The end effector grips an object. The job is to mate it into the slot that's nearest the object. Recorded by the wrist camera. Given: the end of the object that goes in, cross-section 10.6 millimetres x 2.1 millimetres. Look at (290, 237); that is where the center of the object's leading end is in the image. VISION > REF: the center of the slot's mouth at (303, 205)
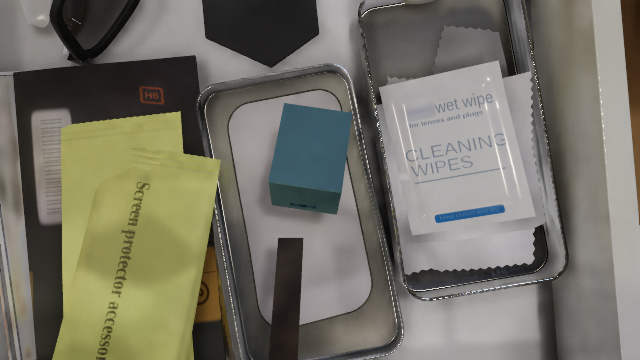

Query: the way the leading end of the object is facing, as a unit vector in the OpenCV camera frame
[0.03, -0.91, 0.40]
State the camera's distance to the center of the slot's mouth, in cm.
21.7 cm
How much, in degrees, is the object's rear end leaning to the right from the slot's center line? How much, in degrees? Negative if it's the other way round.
6
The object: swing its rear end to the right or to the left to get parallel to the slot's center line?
left
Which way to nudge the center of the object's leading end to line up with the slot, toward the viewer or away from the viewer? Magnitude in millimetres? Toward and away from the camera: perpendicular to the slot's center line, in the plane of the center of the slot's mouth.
away, 5.7 mm
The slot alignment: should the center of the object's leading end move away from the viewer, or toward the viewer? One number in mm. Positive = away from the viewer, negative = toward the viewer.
5.7
